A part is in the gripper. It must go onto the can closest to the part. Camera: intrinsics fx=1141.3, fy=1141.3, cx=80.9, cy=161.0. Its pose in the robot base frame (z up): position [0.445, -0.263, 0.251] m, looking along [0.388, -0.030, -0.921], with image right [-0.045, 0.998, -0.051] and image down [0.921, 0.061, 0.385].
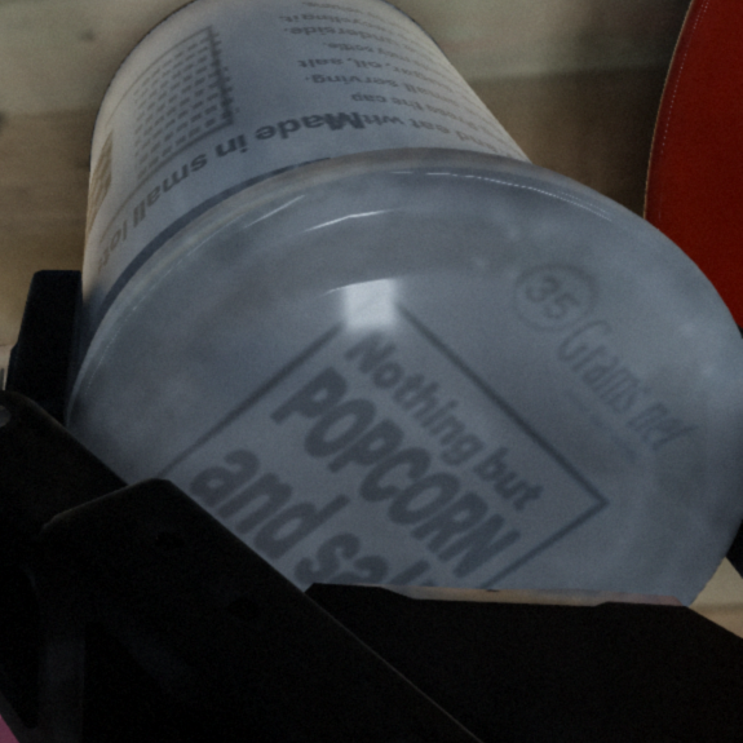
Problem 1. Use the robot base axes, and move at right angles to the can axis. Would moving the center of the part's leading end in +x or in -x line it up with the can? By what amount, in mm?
4.1 mm +x
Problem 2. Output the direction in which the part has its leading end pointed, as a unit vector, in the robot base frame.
[0.02, -0.01, -1.00]
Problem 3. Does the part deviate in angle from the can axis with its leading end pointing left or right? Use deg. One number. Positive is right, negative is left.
-1
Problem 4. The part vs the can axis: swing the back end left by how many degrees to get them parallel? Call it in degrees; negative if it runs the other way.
1
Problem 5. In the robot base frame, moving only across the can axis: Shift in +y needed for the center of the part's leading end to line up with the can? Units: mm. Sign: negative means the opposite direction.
-1.6
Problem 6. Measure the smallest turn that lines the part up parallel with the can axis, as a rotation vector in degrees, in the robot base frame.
[0, 1, 0]
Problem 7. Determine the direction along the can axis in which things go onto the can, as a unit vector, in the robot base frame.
[0.00, 0.00, -1.00]
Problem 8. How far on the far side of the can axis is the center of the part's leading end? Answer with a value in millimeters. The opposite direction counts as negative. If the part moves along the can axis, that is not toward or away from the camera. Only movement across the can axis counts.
-3.2
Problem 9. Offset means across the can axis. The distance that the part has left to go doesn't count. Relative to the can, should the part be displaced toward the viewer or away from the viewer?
Away from the viewer
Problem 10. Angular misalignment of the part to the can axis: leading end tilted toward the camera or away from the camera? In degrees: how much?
1° away
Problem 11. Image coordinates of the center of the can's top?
(355, 419)
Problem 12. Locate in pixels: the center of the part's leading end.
(389, 447)
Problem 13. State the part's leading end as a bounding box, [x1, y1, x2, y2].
[68, 145, 725, 692]
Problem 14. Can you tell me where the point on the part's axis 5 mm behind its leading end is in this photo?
(398, 473)
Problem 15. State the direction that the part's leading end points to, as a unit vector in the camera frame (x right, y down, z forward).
[0.04, -0.37, 0.93]
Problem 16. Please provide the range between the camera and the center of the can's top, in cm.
15.6 cm
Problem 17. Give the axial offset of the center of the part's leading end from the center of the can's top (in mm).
11.3
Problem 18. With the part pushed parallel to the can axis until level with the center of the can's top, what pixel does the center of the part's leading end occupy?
(372, 393)
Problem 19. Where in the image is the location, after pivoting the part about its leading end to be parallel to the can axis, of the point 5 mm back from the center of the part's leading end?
(398, 474)
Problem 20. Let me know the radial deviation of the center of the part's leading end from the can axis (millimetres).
4.4
